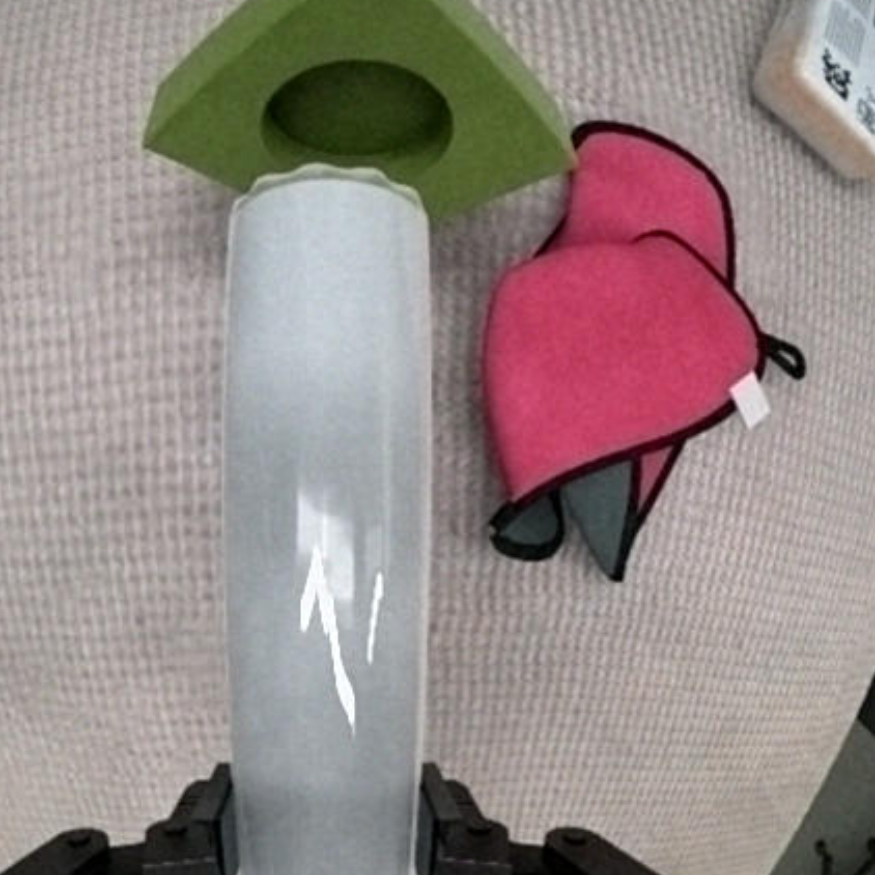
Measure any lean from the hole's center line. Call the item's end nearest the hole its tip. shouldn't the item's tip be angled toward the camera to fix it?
no
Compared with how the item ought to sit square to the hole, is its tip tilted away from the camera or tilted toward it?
Toward it
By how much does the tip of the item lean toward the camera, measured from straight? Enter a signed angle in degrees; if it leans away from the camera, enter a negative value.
13.6°
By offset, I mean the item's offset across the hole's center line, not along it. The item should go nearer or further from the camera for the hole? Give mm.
Further, 3.1 mm.
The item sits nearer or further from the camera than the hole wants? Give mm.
Nearer, 3.1 mm.
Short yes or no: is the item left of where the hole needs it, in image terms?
Yes
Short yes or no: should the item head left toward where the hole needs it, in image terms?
No
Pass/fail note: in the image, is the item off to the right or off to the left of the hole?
Off to the left
